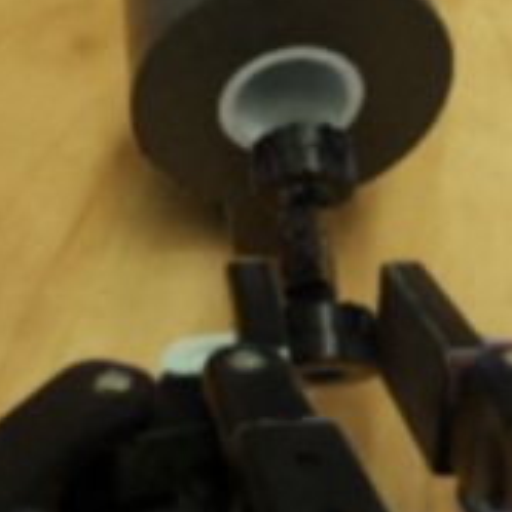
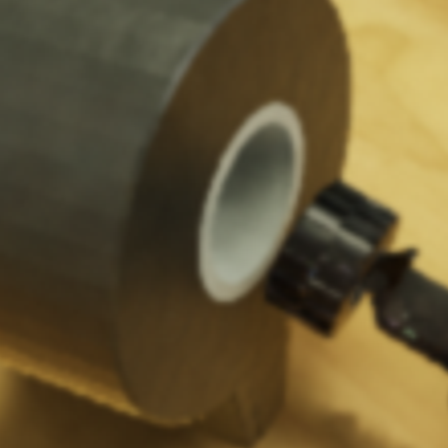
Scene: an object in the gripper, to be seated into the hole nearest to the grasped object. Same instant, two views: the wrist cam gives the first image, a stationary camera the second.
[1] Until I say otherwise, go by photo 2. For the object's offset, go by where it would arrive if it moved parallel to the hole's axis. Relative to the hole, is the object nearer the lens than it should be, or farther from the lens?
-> Farther
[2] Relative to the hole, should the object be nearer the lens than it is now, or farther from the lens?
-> Nearer
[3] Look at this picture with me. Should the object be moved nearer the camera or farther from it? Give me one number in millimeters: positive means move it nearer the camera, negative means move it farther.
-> +5.8 mm
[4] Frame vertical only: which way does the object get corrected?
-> Toward the top
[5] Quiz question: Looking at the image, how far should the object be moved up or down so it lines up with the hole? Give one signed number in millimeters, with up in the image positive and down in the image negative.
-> +3.0 mm
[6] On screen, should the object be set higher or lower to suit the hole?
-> higher
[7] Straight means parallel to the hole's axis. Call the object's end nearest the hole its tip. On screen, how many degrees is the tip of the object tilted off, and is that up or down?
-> 12.2°, up
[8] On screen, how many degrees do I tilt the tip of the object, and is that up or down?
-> 12.2°, down
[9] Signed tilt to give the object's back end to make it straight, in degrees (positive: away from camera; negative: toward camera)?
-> -9.4°
